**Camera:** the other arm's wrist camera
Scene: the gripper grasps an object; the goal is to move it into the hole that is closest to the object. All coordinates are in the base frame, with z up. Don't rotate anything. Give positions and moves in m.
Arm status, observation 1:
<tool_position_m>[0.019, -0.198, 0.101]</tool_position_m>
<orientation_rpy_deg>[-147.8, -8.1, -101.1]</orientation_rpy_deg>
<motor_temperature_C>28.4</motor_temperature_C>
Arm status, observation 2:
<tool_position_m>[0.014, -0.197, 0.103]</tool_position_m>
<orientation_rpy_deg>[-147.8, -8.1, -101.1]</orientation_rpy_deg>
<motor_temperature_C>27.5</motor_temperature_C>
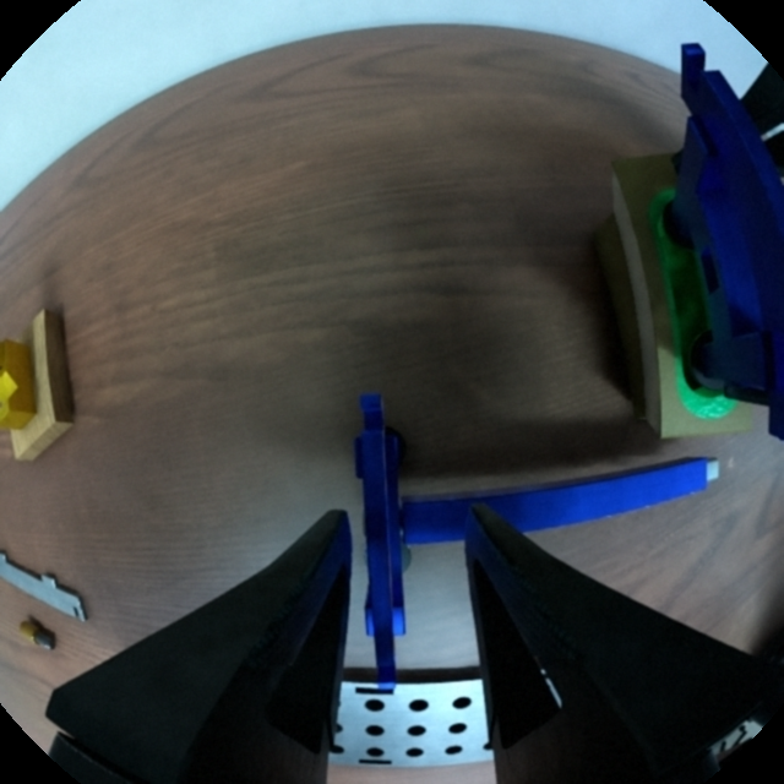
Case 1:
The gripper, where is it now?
[0.014, -0.197, 0.103]

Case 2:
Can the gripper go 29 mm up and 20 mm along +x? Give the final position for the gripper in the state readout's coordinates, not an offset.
[0.034, -0.197, 0.132]
